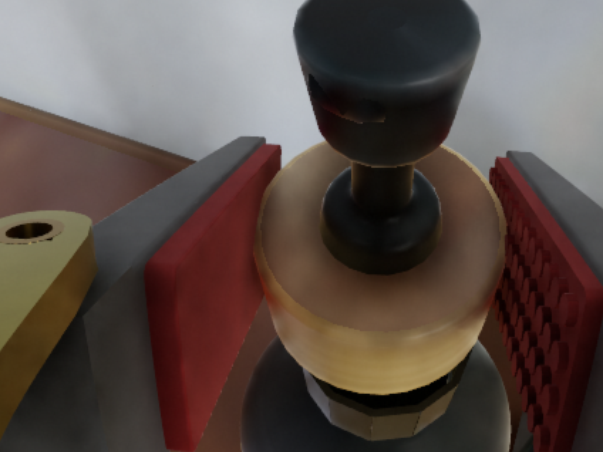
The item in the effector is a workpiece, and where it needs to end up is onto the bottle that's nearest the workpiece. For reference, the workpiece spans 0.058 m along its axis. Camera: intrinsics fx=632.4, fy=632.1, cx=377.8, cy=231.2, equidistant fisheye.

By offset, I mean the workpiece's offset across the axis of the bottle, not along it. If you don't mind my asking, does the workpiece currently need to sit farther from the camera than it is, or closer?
closer
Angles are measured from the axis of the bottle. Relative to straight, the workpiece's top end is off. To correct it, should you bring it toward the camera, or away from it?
toward
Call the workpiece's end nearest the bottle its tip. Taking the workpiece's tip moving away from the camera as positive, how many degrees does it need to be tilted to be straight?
1.7°
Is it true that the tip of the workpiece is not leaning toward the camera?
No
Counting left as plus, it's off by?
1.8 mm
